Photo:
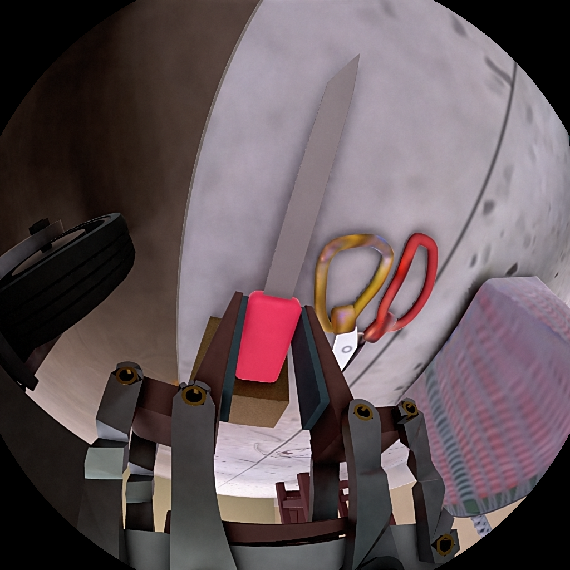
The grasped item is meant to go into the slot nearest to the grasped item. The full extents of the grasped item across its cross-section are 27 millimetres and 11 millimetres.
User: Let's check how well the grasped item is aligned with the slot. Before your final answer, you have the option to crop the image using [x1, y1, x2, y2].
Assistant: [140, 180, 390, 430]
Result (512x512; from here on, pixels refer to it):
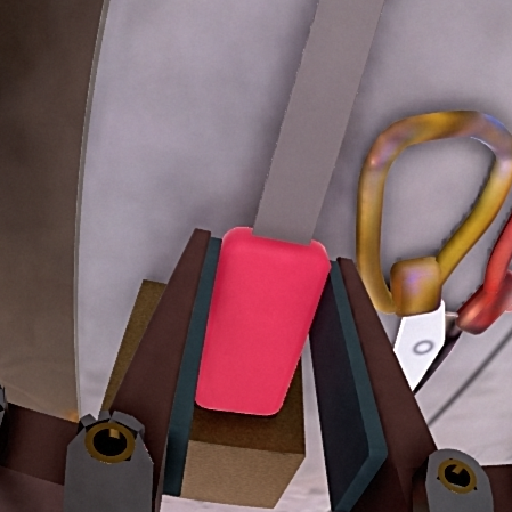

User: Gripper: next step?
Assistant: Tilt the grasped item's back end 9 degrees toward the camera, pivoting on its leading end. Roll it 3 degrees clockwise, as seen from its back end. Shift the grasped item 6.5 mm away from the camera. Then guide it straight in.

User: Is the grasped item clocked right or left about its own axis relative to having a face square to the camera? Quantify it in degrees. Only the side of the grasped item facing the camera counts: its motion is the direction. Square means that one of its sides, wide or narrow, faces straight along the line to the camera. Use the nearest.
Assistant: 12 degrees right

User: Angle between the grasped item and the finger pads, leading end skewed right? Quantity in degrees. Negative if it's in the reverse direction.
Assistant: -1

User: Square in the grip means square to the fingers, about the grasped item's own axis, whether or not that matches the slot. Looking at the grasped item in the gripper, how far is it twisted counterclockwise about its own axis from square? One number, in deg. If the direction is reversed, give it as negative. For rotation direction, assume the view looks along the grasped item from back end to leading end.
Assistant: 3
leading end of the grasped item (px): (235, 402)
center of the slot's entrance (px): (235, 398)
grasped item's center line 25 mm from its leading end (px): (251, 343)
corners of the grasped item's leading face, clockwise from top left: (196, 385), (271, 394), (274, 418), (195, 409)
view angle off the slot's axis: 34 degrees
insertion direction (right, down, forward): [-0.24, 0.82, 0.52]
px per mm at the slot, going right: 3.1
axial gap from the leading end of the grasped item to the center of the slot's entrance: 7.4 mm
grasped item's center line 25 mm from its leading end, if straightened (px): (248, 352)
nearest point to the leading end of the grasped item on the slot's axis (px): (239, 386)
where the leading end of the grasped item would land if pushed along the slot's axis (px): (231, 414)
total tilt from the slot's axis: 9 degrees
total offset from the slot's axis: 6.5 mm
